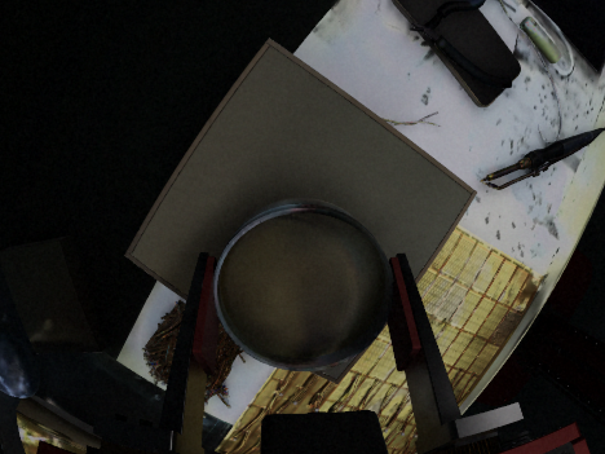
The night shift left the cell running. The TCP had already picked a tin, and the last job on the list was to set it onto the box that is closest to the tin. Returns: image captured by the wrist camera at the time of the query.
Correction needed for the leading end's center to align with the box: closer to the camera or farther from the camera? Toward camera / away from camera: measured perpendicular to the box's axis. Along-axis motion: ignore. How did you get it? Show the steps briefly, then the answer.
Leading end at (301, 272), box at (302, 230)
Gap along the axis ≈ 13.5 mm
Pushed straight on, it lands at (300, 263)
Its miss has a component of 33.0 px farther from the camera
Scale that way ≈ 1.96 px/mm
Offset = 33.0 / 1.96 = 16.8 mm
Final answer: closer

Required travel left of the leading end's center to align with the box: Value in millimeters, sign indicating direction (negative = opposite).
-4.0
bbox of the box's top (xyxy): [122, 36, 479, 385]
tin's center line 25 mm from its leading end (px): (303, 294)
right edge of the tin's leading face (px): (376, 259)
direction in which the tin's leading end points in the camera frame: [-0.13, 0.00, 0.99]
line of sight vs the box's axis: 13°
